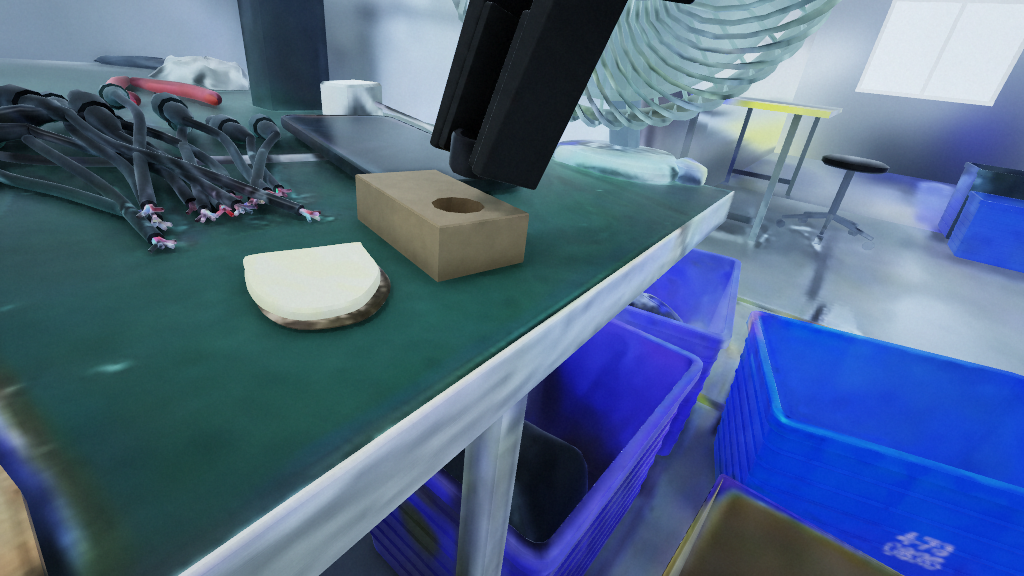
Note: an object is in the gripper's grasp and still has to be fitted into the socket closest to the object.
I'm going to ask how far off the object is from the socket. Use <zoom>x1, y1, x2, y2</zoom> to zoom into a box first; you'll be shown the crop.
<zoom>410, 110, 550, 250</zoom>
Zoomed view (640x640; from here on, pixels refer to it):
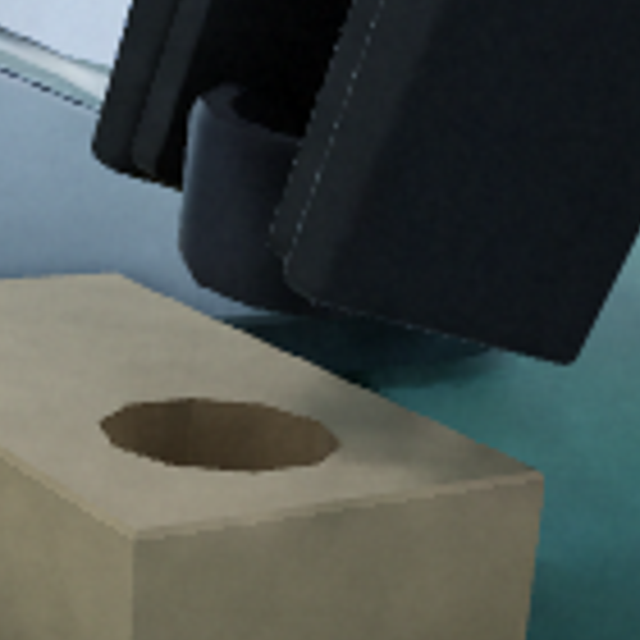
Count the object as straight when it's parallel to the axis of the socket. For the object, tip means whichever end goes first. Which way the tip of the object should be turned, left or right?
It should be turned to the right.
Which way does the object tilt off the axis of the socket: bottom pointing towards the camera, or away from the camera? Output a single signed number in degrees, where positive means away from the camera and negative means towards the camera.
+6
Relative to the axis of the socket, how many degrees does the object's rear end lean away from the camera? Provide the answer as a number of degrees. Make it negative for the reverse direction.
-6
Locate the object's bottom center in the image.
[291, 278]
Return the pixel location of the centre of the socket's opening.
[220, 433]
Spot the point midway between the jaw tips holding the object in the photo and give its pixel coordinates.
[335, 250]
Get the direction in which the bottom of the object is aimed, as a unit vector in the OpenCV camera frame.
[-0.17, 0.82, 0.54]
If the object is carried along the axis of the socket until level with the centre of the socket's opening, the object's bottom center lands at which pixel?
[280, 444]
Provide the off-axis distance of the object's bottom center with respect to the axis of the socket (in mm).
4 mm
